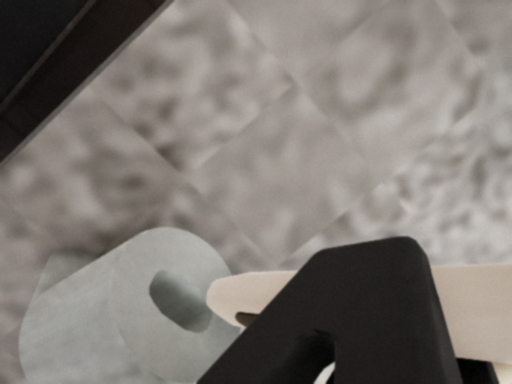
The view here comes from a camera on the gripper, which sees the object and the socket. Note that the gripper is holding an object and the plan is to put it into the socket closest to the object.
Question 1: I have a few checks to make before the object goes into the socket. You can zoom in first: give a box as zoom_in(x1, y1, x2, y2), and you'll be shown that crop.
zoom_in(100, 210, 250, 360)
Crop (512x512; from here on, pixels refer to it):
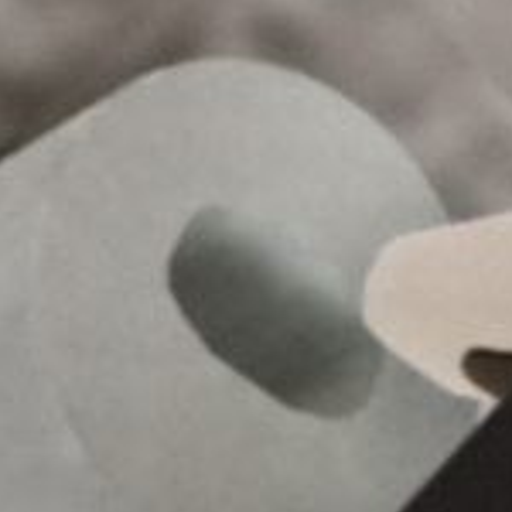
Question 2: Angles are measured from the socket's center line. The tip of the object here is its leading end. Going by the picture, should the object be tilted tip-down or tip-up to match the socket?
tip-down
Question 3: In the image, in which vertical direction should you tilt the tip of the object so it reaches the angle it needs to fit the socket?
Down
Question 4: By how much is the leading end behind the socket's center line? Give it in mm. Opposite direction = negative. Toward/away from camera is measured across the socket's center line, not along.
1.0
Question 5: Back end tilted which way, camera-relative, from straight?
Toward the camera.
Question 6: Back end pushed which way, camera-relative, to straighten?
Away from the camera.
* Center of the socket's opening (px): (279, 312)
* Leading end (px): (394, 315)
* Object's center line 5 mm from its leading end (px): (461, 317)
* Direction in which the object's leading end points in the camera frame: [-0.69, 0.11, 0.72]
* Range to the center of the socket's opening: 10.4 cm
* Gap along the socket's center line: 7.1 mm
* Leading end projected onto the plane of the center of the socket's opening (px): (309, 349)
